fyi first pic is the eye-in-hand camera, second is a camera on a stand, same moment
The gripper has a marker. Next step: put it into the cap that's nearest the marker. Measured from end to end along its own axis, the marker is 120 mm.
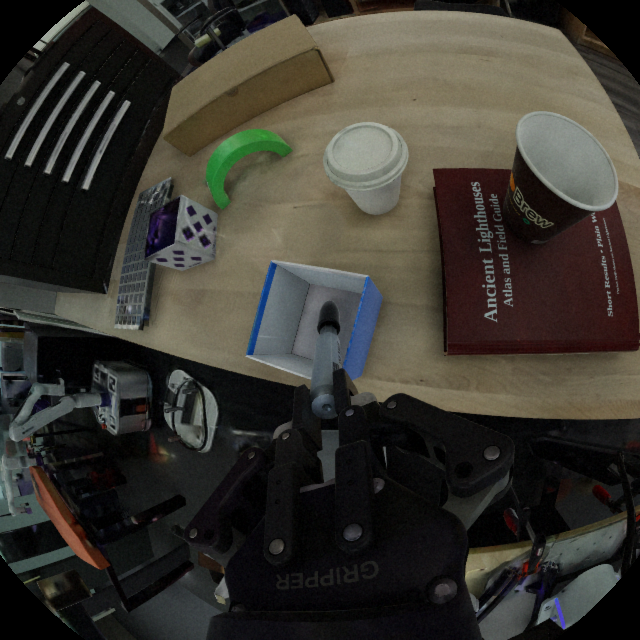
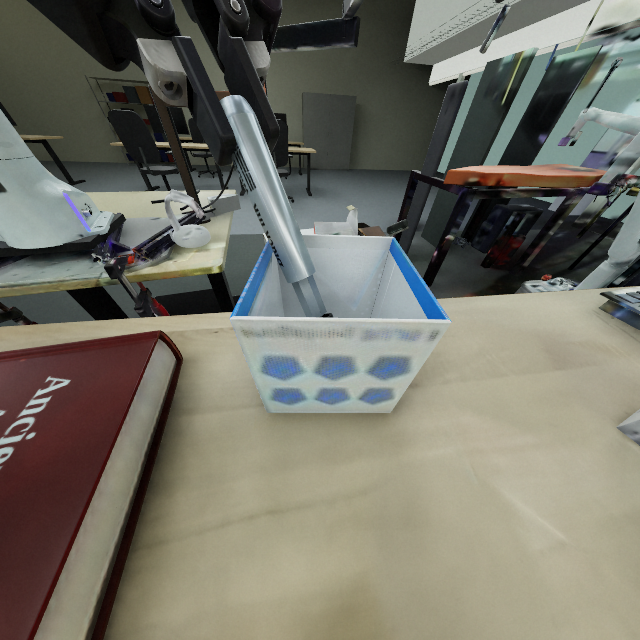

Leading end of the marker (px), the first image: (328, 332)
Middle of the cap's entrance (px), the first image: (328, 328)
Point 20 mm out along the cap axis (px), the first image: (328, 340)
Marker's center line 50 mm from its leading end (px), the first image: (328, 355)
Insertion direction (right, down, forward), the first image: [0.06, -0.49, 0.87]
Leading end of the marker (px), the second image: (316, 314)
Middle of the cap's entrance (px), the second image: (317, 318)
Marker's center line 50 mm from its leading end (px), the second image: (288, 246)
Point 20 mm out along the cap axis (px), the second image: (307, 292)
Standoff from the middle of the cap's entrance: 3.1 mm
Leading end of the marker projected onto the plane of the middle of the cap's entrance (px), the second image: (317, 318)
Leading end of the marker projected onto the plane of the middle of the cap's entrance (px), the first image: (328, 331)
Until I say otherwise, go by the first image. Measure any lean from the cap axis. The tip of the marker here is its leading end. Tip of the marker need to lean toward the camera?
Yes
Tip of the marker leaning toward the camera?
No
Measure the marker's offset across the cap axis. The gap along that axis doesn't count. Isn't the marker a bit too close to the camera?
No
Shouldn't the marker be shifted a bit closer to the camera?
Yes
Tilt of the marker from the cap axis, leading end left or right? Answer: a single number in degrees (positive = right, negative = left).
-1
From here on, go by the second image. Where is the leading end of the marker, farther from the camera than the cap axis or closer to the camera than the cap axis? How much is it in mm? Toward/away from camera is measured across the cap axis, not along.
Farther, 2.7 mm
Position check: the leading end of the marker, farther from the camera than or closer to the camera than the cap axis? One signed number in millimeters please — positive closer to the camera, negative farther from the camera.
-2.7
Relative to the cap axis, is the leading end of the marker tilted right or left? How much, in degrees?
Right, 1 degree
